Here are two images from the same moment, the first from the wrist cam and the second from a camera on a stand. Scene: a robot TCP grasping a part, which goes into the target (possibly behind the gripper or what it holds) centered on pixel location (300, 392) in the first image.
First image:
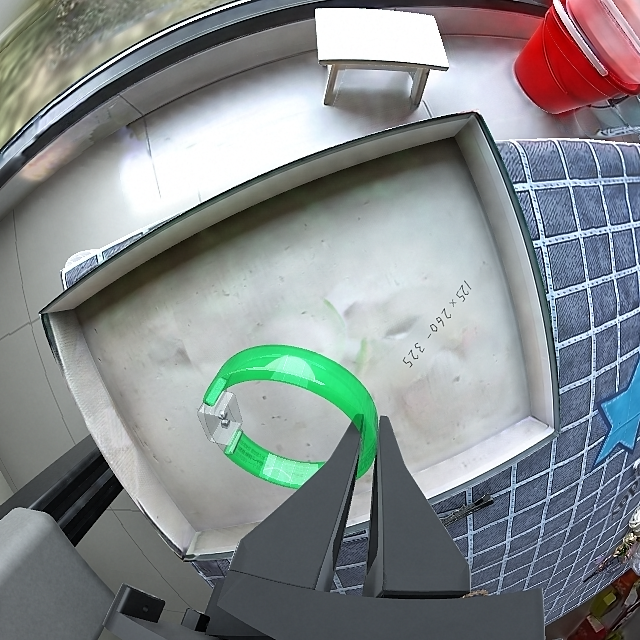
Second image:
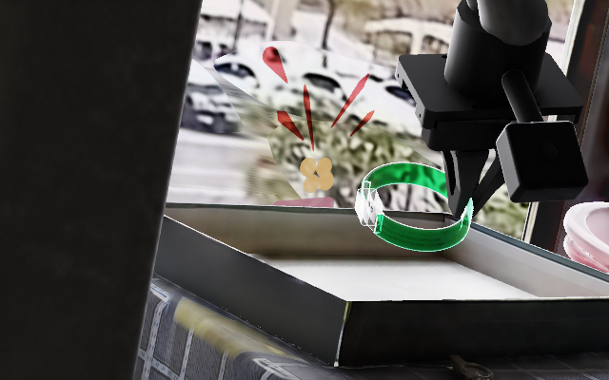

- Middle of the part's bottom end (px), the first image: (293, 417)
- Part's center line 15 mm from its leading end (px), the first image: (284, 444)
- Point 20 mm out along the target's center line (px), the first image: (297, 409)
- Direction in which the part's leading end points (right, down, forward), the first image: [0.18, -0.52, 0.83]
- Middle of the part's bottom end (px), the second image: (413, 215)
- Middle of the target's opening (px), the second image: (406, 250)
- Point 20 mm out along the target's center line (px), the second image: (413, 220)
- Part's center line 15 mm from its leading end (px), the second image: (417, 196)
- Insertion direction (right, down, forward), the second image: [-0.19, 0.97, 0.16]
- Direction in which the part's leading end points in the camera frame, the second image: [-0.12, 0.81, 0.57]
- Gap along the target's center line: 24.2 mm
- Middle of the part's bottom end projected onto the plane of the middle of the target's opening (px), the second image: (405, 251)
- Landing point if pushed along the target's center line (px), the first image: (297, 395)

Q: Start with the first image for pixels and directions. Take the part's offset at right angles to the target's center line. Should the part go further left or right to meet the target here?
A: right

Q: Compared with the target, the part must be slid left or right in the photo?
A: Right

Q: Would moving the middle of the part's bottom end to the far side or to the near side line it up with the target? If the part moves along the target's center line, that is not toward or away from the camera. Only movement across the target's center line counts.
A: Near side

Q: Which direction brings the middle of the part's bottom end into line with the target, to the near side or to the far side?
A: Near side

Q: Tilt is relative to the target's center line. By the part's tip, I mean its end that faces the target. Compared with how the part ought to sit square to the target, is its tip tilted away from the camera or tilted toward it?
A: Toward it

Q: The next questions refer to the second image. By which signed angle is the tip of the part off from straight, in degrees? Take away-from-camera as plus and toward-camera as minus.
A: +25°

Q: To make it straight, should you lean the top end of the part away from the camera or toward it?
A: away

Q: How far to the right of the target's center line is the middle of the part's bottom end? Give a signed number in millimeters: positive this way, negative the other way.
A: -0.6
